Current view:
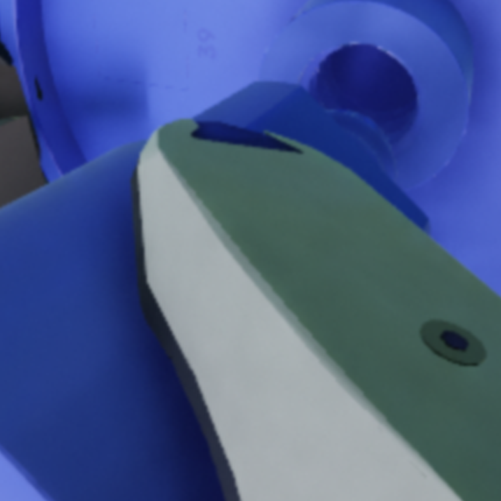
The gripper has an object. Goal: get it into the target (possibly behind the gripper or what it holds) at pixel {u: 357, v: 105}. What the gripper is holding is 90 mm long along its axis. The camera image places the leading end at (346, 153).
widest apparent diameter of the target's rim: 128 px
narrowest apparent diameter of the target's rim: 115 px
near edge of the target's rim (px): (382, 49)
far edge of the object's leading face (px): (327, 191)
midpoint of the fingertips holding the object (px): (114, 253)
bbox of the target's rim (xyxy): [295, 43, 422, 161]
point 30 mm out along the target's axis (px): (319, 181)
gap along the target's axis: 17.7 mm
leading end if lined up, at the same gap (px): (337, 146)
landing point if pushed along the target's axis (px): (365, 111)
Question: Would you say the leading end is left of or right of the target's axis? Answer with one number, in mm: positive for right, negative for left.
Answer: 2.0
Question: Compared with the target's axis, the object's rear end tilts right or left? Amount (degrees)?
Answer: left, 9°
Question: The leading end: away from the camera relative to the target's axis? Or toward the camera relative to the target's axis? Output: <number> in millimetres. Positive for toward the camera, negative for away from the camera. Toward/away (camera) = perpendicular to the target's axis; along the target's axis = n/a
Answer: -0.6
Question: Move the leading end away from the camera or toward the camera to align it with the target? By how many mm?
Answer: toward, 0.6 mm
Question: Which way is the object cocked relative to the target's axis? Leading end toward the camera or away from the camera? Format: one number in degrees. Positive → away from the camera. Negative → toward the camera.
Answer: 2
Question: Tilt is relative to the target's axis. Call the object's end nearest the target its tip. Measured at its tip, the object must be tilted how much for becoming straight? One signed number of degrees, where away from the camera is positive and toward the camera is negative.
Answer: -2°
